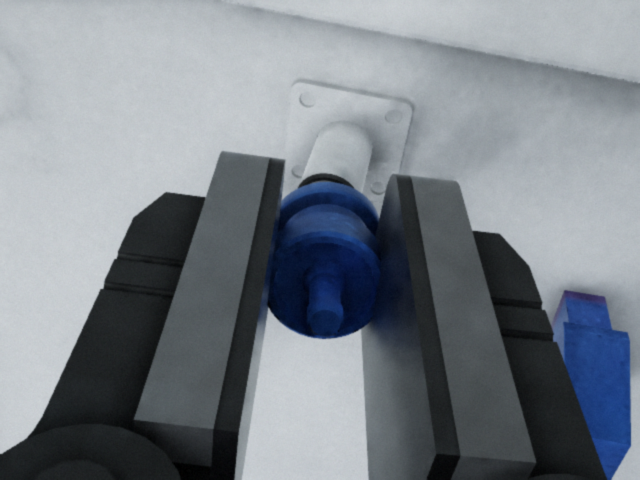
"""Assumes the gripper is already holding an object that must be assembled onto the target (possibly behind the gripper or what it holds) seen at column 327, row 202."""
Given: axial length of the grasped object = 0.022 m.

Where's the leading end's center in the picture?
(324, 231)
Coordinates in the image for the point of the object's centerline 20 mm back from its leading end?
(325, 311)
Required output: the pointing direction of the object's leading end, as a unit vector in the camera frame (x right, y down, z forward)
[0.00, -0.42, 0.91]
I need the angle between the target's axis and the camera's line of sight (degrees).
35 deg
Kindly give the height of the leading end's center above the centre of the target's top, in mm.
3 mm
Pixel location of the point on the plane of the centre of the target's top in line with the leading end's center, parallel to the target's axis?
(328, 218)
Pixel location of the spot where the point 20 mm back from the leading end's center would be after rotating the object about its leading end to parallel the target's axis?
(292, 342)
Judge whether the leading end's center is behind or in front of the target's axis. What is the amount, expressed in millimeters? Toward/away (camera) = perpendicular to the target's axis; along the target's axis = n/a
Behind, 2 mm
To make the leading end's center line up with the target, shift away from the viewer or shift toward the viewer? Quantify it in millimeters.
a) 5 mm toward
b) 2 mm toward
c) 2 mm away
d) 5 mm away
b
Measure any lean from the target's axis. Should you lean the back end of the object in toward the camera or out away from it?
away
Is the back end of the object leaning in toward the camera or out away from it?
toward
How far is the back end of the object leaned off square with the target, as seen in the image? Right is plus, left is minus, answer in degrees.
7°
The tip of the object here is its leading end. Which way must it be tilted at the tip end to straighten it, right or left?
right
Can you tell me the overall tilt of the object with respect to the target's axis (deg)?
16 deg
